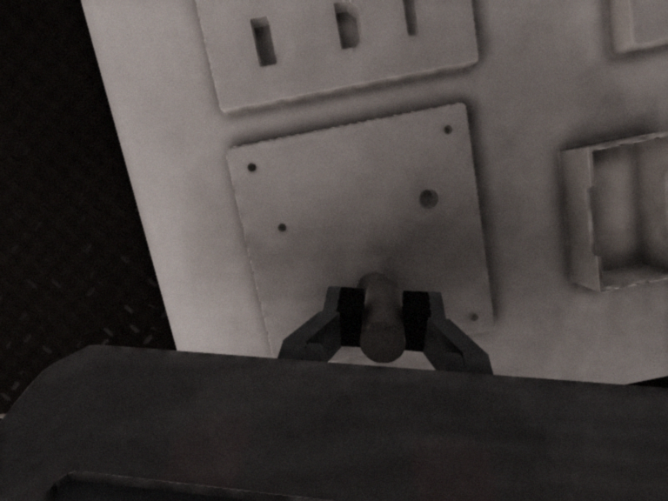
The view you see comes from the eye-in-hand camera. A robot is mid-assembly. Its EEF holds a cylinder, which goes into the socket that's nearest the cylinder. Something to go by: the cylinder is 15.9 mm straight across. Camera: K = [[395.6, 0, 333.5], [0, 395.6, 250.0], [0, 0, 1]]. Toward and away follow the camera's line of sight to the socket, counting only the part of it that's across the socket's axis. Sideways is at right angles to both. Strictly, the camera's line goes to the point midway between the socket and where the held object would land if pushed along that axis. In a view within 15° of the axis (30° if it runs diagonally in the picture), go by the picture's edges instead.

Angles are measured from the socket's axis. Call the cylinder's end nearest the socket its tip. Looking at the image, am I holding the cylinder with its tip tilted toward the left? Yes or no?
No
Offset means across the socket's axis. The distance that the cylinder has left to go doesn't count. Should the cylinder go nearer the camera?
Yes
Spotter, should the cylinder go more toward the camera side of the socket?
Yes
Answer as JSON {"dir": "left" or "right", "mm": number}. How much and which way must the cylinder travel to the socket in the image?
{"dir": "left", "mm": 2.5}
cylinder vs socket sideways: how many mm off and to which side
2.5 mm, right
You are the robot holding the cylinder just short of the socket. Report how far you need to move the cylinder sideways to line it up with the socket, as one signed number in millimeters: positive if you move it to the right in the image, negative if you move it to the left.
-2.5 mm
